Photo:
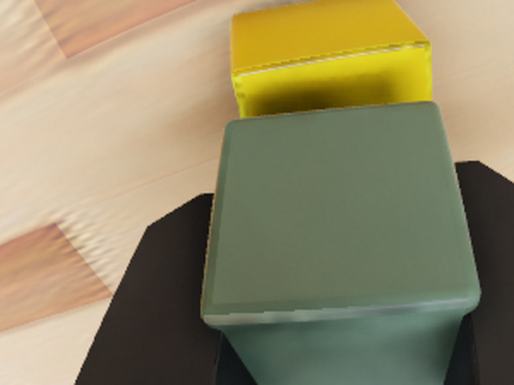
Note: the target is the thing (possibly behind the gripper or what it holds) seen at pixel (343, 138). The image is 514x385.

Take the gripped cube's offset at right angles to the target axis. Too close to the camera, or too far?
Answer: Too far.

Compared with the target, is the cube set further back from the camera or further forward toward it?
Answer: Further back

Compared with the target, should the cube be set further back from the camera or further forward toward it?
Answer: Further forward

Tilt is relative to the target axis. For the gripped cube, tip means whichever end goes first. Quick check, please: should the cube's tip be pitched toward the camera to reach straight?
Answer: No

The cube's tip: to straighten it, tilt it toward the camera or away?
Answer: Away, by 11.6°.

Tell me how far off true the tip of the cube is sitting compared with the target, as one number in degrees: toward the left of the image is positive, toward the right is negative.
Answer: -11.1°

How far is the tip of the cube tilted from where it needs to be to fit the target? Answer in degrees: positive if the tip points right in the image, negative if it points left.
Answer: +11.1°

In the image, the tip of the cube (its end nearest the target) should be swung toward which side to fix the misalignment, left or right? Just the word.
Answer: left

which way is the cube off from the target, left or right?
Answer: left

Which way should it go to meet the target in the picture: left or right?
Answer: Right

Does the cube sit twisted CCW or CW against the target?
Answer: It sits twisted 2.0° CCW.

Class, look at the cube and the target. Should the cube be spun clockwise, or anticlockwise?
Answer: clockwise
